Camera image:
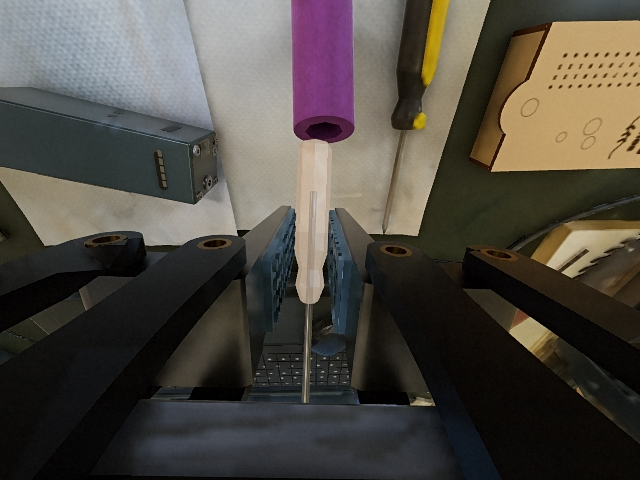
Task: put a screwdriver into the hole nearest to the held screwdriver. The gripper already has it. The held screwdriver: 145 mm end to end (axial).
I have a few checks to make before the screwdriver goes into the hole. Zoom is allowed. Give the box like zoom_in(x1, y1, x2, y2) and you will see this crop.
zoom_in(220, 70, 410, 260)
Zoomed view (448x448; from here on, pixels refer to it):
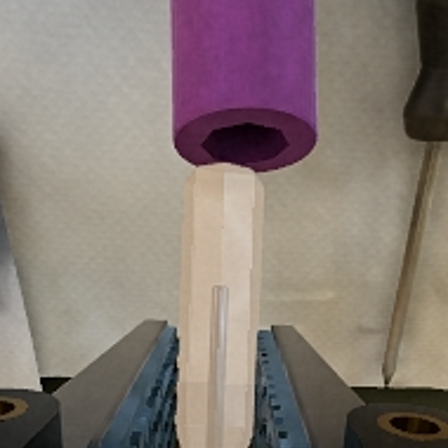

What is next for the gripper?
Tilt the screwdriver's back end 3.3° right, pivoting on its leading end. Move the screwdriver 4.2 mm right and 2.7 mm farther from the camera. Then slide it straight in.
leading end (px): [224, 176]
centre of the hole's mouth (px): [245, 145]
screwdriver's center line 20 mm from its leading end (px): [220, 276]
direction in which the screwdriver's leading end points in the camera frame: [0.04, -1.00, 0.01]
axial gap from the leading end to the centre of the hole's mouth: 7.5 mm
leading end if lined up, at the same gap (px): [245, 181]
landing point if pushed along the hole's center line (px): [224, 139]
